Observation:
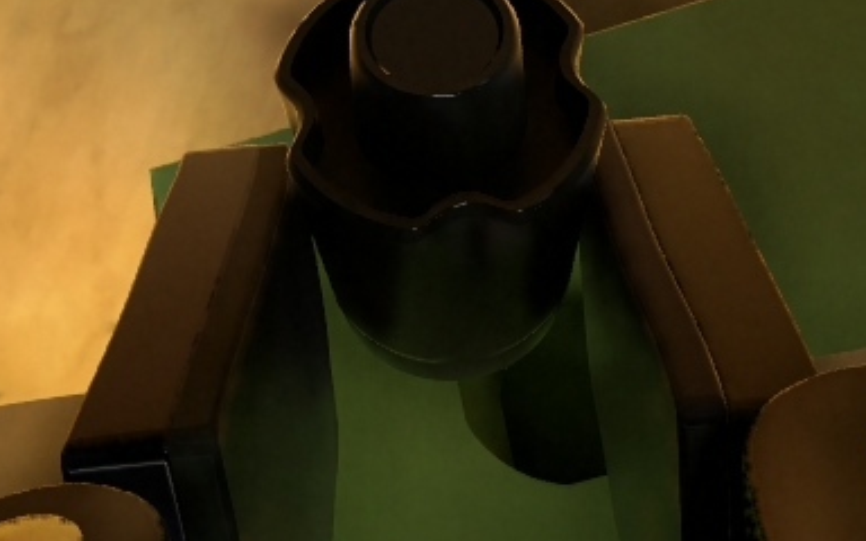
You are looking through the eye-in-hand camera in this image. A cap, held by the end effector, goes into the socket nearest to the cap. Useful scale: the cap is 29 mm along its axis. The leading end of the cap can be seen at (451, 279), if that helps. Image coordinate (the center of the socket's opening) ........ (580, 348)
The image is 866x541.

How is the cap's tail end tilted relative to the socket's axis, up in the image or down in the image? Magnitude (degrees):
Up, 8°
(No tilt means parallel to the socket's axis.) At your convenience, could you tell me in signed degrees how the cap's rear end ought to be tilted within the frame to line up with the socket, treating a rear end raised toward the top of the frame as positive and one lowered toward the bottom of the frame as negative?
-8°
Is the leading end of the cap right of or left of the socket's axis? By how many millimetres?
Left, 6.6 mm
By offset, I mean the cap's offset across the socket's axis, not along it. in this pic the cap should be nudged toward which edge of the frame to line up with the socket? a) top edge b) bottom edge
b
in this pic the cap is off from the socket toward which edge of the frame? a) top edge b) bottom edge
a
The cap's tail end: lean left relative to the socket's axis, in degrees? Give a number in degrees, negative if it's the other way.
-13
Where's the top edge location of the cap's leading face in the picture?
(451, 182)
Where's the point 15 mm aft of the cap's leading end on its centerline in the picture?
(443, 165)
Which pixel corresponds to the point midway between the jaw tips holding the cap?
(456, 276)
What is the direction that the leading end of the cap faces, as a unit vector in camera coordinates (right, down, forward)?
[0.03, 0.51, 0.86]
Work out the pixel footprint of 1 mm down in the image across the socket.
12.7
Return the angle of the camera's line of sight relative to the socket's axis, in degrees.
19°
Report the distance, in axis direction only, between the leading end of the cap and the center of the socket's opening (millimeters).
13.4 mm
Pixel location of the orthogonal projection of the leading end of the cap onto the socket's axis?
(545, 293)
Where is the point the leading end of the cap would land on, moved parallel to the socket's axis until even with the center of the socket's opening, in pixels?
(495, 335)
